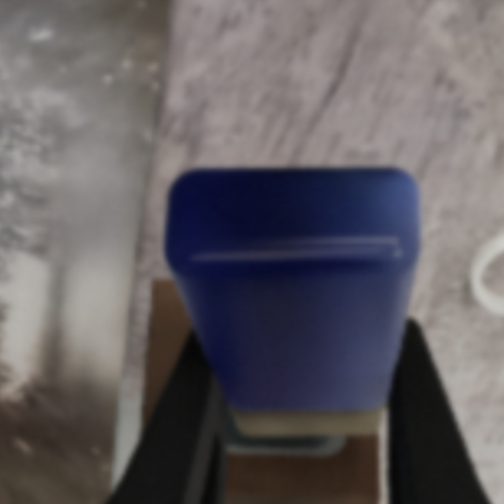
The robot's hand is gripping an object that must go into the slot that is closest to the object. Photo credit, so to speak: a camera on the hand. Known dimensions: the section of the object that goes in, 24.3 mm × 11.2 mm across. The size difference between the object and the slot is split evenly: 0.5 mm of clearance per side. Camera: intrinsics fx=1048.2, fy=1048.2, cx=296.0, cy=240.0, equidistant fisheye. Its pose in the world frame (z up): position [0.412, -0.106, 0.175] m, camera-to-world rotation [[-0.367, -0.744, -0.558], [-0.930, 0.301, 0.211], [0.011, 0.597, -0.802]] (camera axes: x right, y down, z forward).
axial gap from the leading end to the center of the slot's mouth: 5 mm
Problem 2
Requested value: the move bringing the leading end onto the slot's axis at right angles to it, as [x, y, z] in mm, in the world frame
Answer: [3.9, 7.6, -0.3]
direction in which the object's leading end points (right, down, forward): [0.02, 0.38, 0.93]
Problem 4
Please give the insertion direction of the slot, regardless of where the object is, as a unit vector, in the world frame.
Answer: [-0.85, 0.42, -0.32]
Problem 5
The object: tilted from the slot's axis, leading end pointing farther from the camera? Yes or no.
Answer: yes
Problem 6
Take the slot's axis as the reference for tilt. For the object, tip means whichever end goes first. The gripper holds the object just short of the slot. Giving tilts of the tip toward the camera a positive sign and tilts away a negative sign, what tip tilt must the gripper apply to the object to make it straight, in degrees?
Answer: +13°
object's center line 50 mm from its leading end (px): [307, 308]
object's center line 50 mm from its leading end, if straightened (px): [349, 228]
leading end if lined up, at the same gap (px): [257, 400]
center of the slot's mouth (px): [256, 413]
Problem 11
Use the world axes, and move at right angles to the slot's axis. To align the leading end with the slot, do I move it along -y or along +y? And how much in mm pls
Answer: +y, 8 mm
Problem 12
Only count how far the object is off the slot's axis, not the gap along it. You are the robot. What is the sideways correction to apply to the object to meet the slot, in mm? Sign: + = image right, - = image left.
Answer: -9 mm
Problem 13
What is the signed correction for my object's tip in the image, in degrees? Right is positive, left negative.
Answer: -4°
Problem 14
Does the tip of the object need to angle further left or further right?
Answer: Further left
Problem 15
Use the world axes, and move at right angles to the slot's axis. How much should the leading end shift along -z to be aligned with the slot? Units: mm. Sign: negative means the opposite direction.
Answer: 0
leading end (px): [310, 405]
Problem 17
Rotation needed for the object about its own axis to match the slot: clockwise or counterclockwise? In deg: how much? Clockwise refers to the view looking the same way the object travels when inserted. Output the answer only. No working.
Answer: clockwise, 1°
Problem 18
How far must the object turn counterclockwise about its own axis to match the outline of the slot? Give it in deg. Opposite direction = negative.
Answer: -1
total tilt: 14°
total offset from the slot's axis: 9 mm
